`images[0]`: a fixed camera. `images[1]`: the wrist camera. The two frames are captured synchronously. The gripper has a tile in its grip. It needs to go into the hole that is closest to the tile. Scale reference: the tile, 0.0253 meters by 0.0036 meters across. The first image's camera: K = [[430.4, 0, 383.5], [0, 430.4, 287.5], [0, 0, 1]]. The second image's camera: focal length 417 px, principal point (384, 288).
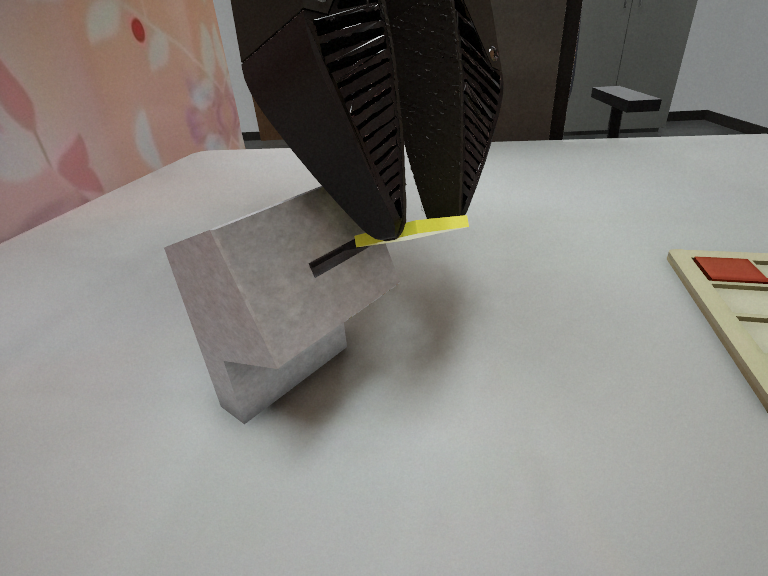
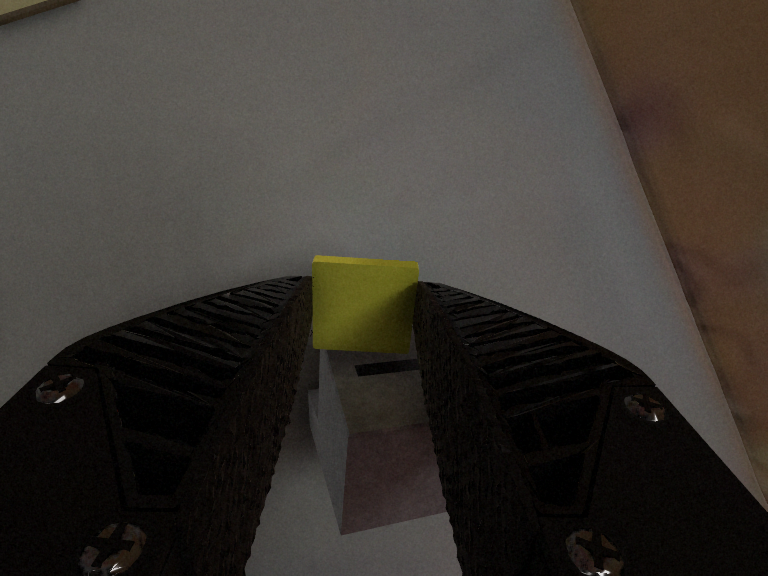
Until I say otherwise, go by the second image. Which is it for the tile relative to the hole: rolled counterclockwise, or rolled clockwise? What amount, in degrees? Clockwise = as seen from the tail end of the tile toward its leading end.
clockwise, 16°
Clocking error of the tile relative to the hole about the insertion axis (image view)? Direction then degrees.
CW 16 deg
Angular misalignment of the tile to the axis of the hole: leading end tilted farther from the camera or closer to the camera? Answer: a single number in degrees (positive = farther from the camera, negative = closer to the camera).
1
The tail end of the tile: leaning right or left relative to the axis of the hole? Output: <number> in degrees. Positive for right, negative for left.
-1
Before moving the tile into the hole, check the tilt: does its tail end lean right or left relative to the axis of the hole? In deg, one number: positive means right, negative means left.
-1
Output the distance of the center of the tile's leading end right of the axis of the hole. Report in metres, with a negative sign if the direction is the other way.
-0.0117
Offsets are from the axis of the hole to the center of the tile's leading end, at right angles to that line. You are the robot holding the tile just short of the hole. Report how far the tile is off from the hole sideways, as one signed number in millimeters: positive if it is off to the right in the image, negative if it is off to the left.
-11.7 mm
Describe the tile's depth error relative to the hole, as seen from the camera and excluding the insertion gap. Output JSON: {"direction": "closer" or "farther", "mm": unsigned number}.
{"direction": "closer", "mm": 3.7}
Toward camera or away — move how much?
3.7 mm away from the camera.
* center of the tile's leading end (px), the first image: (382, 238)
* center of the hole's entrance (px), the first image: (342, 253)
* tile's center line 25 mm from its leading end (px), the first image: (444, 223)
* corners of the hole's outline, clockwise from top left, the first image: (308, 263), (366, 232), (371, 245), (314, 278)
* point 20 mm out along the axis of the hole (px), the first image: (385, 245)
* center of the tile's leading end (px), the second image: (361, 347)
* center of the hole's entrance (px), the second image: (402, 365)
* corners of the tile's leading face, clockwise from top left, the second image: (314, 340), (408, 345), (408, 354), (312, 348)
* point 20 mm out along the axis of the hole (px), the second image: (410, 304)
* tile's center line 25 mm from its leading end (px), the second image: (366, 262)
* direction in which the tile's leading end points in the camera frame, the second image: [-0.07, 0.88, 0.48]
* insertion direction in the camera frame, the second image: [-0.09, 0.88, 0.46]
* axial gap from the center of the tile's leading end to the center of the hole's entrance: 0.0074 m
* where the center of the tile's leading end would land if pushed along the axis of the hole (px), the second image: (359, 369)
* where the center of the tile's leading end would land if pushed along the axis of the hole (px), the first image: (367, 241)
